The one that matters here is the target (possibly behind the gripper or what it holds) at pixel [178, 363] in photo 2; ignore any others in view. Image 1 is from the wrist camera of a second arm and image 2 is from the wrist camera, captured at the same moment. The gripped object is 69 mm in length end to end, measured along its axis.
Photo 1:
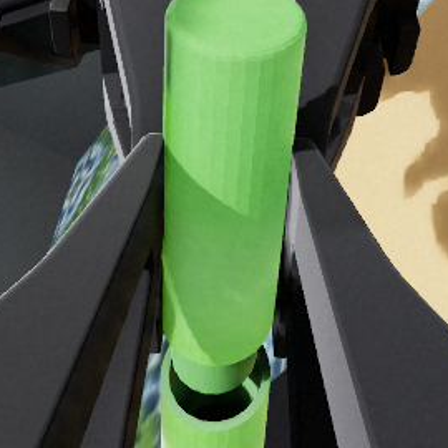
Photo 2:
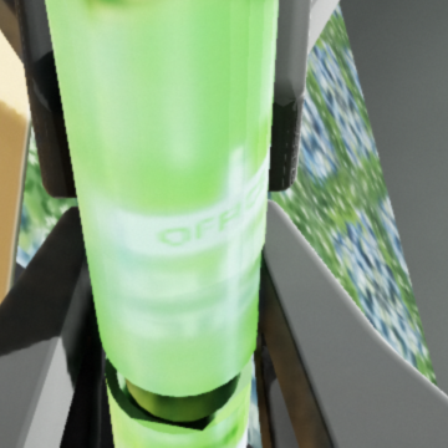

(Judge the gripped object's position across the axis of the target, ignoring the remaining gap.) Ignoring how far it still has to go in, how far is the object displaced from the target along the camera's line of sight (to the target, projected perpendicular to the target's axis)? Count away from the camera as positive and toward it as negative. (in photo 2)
-1.8 mm

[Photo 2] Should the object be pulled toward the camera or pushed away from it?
pushed
